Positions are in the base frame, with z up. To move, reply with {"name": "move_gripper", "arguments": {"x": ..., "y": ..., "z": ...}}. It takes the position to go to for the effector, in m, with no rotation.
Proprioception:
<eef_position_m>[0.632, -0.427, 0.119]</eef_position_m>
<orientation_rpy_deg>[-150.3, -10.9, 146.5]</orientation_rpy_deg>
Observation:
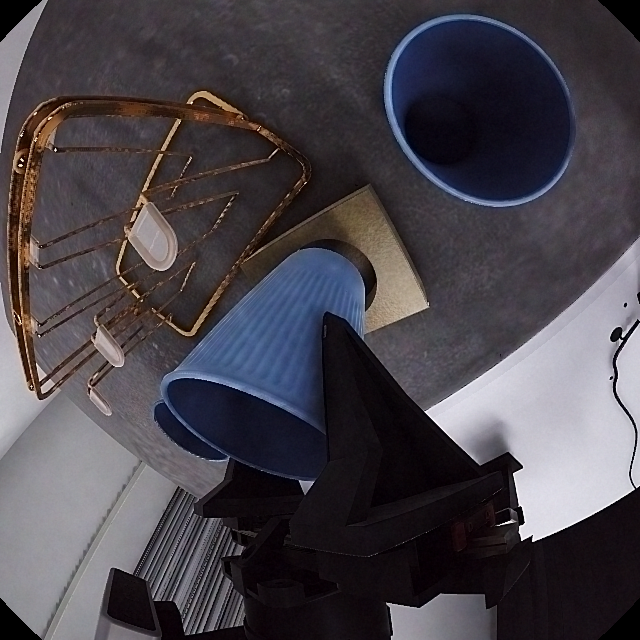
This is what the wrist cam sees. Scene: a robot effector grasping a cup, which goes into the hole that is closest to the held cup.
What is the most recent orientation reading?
[-150.3, -10.9, 146.5]
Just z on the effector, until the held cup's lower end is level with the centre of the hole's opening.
{"name": "move_gripper", "arguments": {"x": 0.632, "y": -0.427, "z": 0.101}}
